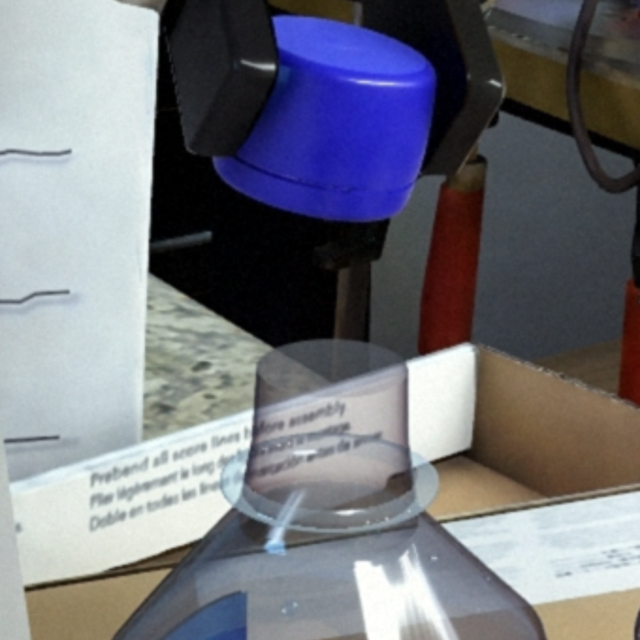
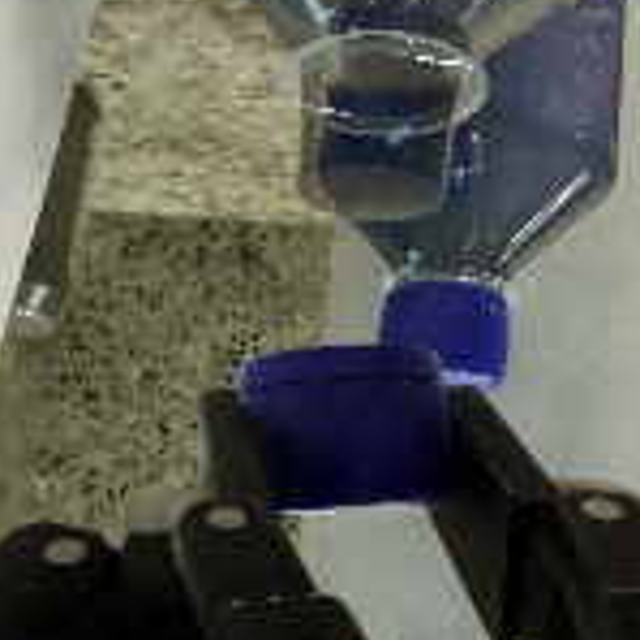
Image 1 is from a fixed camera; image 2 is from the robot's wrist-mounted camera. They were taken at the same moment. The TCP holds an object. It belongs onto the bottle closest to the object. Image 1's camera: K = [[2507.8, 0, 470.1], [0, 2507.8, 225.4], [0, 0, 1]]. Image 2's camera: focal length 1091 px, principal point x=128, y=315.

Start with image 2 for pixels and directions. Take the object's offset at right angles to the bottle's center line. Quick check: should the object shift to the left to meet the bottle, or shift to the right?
It should shift to the right.
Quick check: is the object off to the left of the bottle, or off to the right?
It's off to the left.
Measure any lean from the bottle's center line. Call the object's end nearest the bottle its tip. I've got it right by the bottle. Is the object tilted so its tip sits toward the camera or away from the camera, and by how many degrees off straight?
Tip toward the camera, 6°
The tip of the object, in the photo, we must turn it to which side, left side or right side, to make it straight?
right
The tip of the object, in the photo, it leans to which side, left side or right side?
left
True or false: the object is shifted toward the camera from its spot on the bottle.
True
